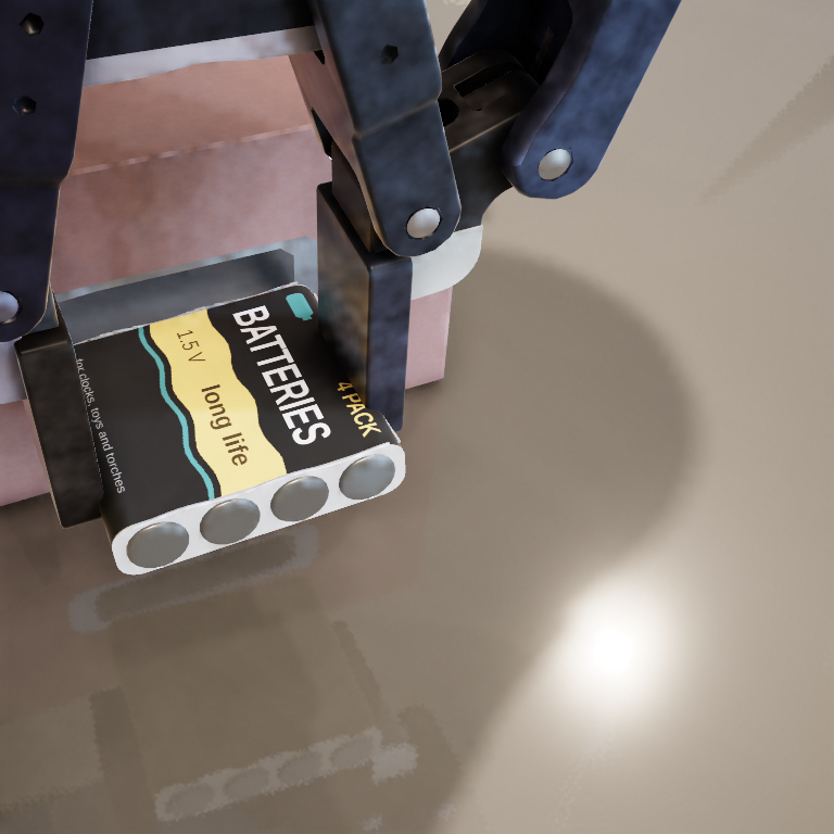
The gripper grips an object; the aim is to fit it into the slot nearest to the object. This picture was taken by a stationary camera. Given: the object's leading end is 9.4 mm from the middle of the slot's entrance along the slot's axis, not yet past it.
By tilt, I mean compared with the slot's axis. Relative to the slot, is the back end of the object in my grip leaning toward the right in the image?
No
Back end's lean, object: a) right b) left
b
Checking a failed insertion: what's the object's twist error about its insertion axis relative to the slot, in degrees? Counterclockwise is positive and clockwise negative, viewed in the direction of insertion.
4°
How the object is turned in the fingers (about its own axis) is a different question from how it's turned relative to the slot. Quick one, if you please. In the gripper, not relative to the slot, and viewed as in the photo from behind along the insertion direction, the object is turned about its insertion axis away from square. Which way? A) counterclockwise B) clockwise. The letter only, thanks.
A
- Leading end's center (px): [187, 334]
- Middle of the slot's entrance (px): [173, 301]
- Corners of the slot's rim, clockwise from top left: [36, 305], [293, 245], [294, 298], [47, 359]
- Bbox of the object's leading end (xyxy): [53, 280, 312, 390]
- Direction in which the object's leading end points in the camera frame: [-0.40, -0.65, 0.65]
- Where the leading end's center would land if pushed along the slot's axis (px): [170, 302]
